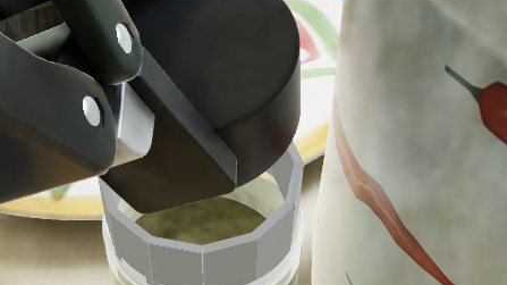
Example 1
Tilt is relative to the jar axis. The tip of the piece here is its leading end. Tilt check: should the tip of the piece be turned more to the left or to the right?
left

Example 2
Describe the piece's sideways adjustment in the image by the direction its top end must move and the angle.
Right, 3°

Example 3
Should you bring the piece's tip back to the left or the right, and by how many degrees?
The left, 3°

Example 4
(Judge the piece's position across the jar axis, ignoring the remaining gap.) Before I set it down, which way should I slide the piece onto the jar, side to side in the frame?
Right

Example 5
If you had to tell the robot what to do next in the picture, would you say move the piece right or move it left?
I'd say move it right.

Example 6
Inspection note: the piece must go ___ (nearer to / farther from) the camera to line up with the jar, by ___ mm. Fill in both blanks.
Nearer to, 11.0 mm

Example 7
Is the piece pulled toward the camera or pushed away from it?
pushed

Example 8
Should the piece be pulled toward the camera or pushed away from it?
pulled
